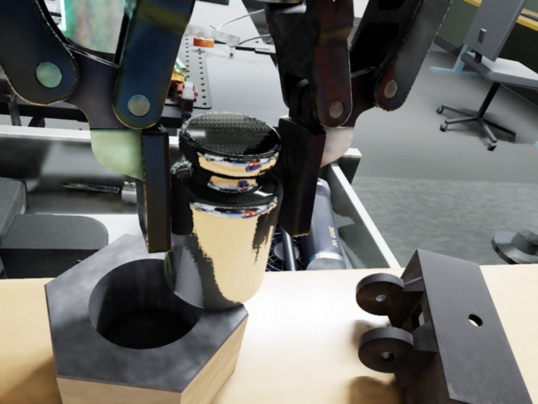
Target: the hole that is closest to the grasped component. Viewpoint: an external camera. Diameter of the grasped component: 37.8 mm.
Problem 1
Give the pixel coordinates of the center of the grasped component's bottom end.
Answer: [214, 271]
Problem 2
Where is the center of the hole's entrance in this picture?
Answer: [148, 299]
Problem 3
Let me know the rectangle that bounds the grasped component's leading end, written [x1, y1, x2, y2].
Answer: [164, 238, 262, 311]
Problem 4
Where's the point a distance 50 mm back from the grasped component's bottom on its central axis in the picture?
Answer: [229, 159]
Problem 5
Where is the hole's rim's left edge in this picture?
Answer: [89, 296]
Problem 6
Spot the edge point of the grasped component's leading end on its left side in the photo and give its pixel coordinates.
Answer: [164, 269]
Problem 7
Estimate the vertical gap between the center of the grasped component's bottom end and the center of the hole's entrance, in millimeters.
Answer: 0.6 mm
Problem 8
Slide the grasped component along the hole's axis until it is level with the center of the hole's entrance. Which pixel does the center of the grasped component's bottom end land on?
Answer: [214, 272]
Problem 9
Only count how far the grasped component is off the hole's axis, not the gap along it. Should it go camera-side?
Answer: Yes.
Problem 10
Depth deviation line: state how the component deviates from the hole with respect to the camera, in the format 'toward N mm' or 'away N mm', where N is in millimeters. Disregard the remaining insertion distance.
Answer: away 13.8 mm
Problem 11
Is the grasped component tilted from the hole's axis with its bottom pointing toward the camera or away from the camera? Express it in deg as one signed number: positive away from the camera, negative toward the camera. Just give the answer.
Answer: -1
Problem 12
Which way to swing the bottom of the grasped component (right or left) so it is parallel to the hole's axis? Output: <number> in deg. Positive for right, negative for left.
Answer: -1
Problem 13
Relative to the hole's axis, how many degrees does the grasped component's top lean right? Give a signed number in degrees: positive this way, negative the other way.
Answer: -1
